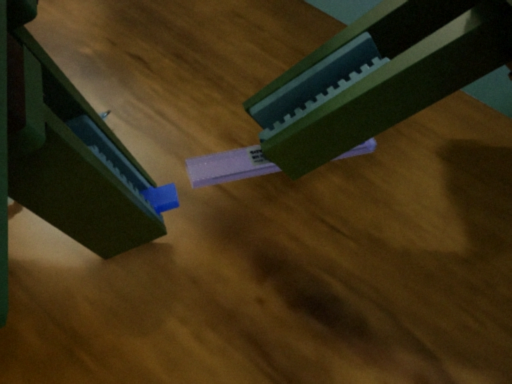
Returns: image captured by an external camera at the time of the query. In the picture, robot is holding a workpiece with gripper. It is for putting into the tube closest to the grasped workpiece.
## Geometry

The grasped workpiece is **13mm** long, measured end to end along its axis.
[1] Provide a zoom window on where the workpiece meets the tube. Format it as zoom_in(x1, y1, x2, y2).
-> zoom_in(130, 140, 240, 250)
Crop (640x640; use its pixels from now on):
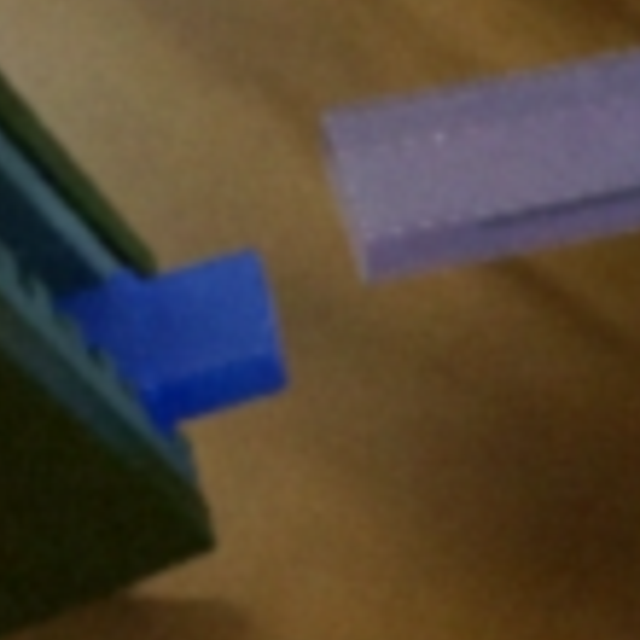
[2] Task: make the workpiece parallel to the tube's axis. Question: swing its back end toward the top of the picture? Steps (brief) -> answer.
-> Leading end at [272, 317]
10 mm back along its center line: [109, 366]
If it were straight, that would be at [104, 352]
The difference has a component of 15.3 px toward the bottom of the picture
At about 17.01 px/mm, that's 15.3 / 17.01 = 0.9 mm
Its back end leans asin(0.9 / 10) = 5° that way, so its leading end points toward the top of the picture
So: yes
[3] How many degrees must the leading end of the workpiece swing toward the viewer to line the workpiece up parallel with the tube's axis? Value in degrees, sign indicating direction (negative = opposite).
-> -13
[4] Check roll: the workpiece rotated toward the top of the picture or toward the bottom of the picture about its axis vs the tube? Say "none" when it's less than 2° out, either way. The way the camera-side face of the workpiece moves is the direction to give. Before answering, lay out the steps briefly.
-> Across its leading end, its midline runs from [261, 261] to [283, 375]
Matched to the tube, that would run from [258, 255] to [286, 381]
So it's rolled about 8° toward the top of the picture
So: up
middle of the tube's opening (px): [342, 197]
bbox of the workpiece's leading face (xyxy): [253, 242, 291, 393]
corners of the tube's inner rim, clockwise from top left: [322, 116], [363, 239], [363, 278], [323, 156]
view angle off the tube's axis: 81°
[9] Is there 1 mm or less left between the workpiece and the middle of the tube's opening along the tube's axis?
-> no
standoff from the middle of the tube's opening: 5.4 mm
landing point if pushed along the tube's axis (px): [360, 299]
